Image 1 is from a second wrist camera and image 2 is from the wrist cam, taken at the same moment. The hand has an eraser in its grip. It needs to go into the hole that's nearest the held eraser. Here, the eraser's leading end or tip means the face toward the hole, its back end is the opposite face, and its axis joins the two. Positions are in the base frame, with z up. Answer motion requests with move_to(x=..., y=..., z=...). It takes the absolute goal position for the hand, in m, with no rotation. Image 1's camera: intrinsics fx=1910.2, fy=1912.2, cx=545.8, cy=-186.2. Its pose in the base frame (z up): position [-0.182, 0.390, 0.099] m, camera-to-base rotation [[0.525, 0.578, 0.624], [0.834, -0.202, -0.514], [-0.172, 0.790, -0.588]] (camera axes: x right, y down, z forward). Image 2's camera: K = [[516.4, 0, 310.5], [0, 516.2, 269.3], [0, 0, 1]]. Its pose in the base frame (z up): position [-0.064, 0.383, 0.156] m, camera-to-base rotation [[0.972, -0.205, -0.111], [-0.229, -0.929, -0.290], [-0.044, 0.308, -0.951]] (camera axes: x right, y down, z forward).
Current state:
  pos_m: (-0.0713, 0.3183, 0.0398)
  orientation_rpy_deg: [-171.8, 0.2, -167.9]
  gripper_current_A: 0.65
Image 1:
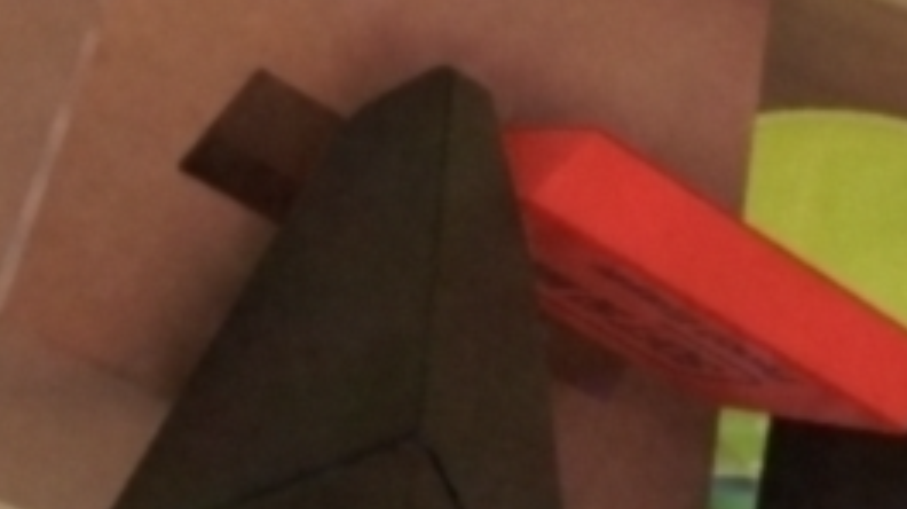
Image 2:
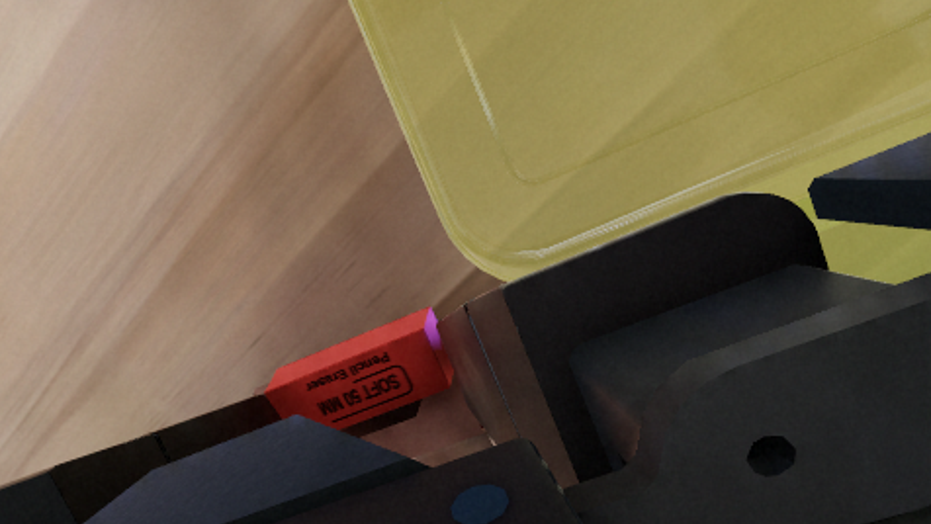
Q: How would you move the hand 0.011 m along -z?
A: move_to(x=-0.0713, y=0.3183, z=0.0288)
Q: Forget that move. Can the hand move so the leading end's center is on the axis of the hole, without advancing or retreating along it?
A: move_to(x=-0.0822, y=0.3160, z=0.0418)
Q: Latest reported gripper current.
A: 0.65 A
